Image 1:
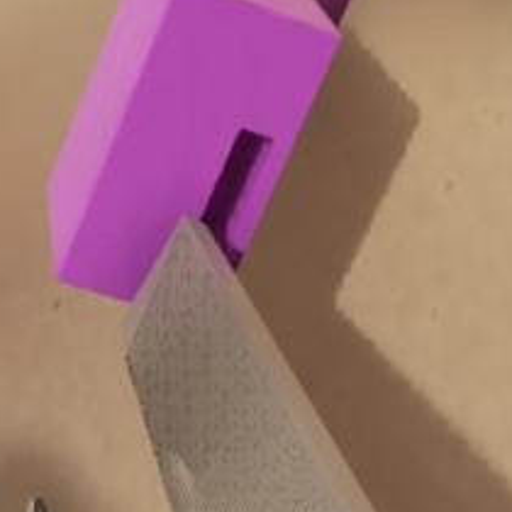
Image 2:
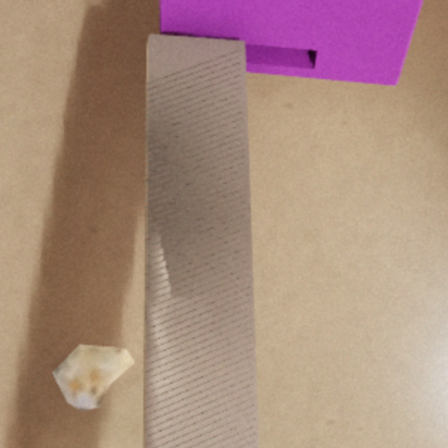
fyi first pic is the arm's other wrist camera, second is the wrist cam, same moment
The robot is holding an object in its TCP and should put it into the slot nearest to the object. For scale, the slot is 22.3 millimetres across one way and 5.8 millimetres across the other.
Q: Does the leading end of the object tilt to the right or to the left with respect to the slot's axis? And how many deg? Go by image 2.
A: 5 degrees left
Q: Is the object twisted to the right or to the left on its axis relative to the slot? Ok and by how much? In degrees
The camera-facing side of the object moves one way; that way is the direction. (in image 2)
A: 10 degrees right
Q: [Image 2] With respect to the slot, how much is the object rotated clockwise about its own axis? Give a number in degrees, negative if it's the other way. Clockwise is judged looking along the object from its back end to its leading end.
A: +10
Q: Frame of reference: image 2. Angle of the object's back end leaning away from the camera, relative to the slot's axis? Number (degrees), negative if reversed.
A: +1
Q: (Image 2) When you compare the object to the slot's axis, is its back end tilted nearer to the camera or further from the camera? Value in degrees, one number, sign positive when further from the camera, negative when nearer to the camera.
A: +1
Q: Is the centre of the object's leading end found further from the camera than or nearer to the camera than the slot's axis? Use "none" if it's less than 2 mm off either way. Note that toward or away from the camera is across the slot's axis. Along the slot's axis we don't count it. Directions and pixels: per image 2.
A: nearer
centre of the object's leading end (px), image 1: [161, 273]
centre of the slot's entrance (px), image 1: [229, 198]
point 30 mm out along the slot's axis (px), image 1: [262, 286]
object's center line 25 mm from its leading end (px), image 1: [190, 339]
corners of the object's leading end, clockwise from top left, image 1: [183, 213], [205, 224], [140, 332], [118, 321]
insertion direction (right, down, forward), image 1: [-0.13, -0.37, 0.92]
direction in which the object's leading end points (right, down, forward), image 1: [-0.18, -0.30, 0.94]
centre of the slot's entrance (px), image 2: [262, 54]
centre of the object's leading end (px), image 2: [195, 40]
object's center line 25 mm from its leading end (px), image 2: [195, 152]
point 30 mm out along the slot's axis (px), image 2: [250, 183]
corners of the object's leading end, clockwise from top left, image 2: [149, 28], [245, 40], [240, 53], [146, 41]
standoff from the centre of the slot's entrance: 2.8 mm
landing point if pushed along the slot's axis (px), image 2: [197, 29]
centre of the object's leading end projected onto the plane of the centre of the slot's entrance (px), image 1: [159, 265]
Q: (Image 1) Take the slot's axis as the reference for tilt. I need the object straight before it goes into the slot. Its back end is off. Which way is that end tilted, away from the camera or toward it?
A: Toward the camera.
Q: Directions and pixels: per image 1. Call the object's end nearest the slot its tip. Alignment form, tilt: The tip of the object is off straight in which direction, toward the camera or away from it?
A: The tip is off straight by 4° away from the camera.
